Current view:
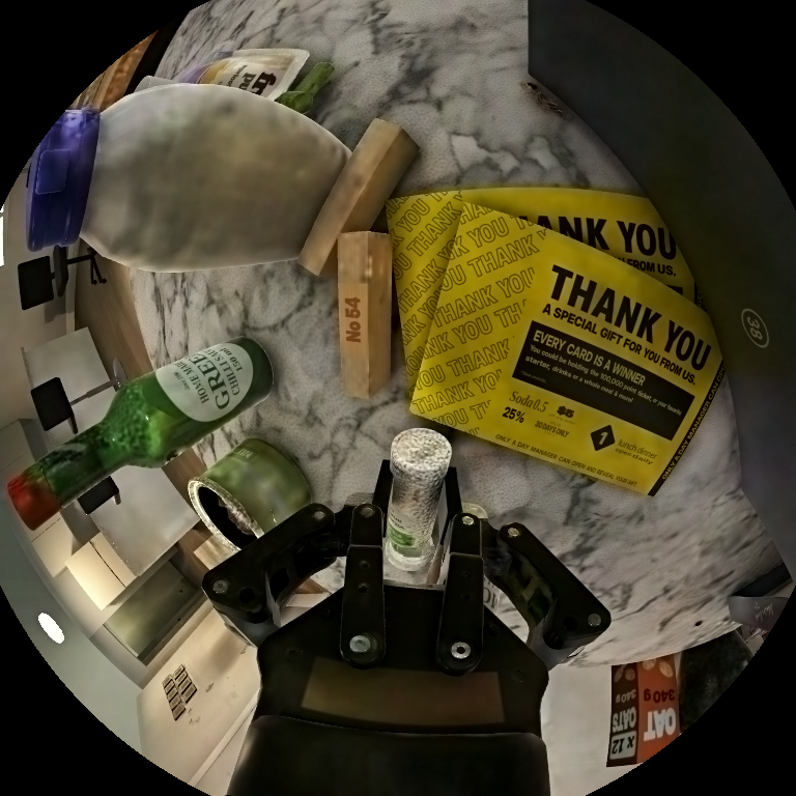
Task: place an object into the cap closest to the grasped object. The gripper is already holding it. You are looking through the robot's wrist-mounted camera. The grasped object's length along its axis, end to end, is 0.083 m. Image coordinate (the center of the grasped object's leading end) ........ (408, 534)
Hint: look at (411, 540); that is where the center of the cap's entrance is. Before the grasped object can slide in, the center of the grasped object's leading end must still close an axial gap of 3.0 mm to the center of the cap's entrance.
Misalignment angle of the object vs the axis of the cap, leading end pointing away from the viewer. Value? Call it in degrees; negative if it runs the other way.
11

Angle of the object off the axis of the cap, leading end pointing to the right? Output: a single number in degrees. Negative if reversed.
0

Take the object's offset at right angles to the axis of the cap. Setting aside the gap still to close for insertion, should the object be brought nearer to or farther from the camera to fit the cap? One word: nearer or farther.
nearer

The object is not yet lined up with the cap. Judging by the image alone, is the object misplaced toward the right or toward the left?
Toward the left

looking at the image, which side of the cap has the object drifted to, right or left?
left

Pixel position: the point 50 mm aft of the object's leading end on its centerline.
(415, 490)

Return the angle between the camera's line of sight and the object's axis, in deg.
29 degrees

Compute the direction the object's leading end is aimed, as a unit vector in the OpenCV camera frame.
[-0.05, 0.82, 0.58]

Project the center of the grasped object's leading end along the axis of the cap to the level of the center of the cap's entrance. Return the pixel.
(408, 537)

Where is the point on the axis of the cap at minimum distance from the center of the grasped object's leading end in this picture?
(412, 538)
